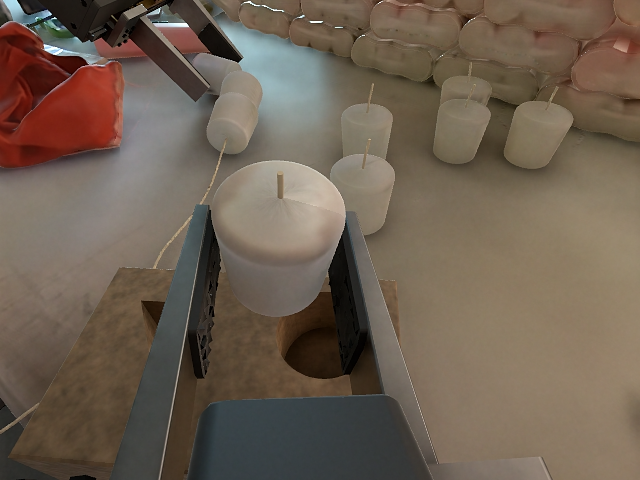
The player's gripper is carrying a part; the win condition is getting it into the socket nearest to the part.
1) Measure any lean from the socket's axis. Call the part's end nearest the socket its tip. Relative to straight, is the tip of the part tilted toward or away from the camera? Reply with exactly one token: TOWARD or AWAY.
AWAY
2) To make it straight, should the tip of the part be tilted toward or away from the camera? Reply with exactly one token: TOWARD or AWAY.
TOWARD
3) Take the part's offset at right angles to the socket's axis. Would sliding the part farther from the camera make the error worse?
Yes
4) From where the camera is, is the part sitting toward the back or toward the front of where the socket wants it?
back
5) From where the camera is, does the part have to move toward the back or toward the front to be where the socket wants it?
front
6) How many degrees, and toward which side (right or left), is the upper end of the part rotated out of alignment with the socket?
7° to the right
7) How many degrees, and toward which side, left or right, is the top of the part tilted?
7 degrees, right
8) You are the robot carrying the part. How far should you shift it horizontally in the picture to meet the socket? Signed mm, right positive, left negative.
+15.4 mm
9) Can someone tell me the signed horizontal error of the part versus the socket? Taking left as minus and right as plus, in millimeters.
-15.4 mm
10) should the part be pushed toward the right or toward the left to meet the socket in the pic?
toward the right
